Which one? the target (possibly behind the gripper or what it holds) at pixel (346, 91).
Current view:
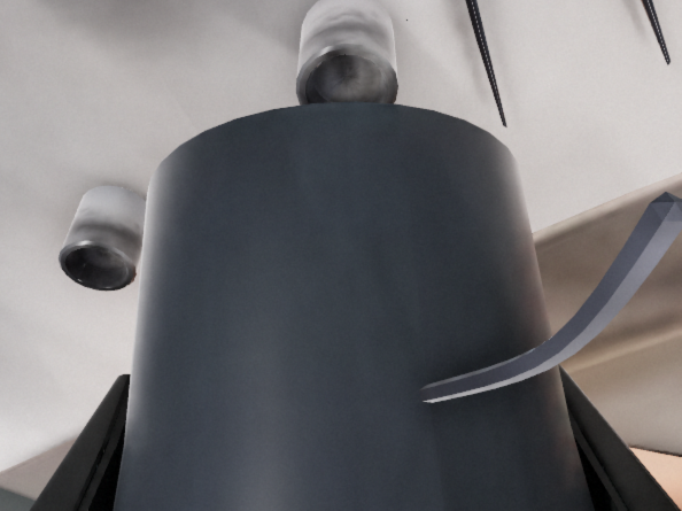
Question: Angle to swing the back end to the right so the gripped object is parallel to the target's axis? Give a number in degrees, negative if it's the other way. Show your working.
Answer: Leading end at [333, 203]
30 mm back along its center line: [344, 417]
If it were straight, that would be at [328, 388]
The difference has a component of 16.2 px to the right
At about 8.33 px/mm, that's 16.2 / 8.33 = 1.9 mm
Its back end leans asin(1.9 / 30) = 4° that way, so its leading end points to the left
So: -4
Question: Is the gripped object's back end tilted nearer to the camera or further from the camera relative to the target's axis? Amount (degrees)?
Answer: 21° further
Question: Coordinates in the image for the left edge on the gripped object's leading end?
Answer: [153, 211]
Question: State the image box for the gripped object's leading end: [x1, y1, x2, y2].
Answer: [147, 101, 520, 264]
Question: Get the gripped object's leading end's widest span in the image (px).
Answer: 374
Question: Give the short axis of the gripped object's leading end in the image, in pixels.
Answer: 163
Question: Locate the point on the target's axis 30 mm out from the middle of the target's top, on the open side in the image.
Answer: [345, 212]
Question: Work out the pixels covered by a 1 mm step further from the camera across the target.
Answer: 4.9
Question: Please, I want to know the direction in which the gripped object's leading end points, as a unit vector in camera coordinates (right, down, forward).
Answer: [-0.04, -0.92, 0.38]
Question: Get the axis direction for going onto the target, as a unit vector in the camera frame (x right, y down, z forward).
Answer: [0.04, -0.73, 0.68]
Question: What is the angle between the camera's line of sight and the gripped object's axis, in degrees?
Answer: 65
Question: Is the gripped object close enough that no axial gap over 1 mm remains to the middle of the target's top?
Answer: no
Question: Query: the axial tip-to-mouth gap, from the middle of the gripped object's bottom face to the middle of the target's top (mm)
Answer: 27.7
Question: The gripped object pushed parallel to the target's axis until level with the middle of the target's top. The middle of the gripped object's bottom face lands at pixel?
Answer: [336, 93]
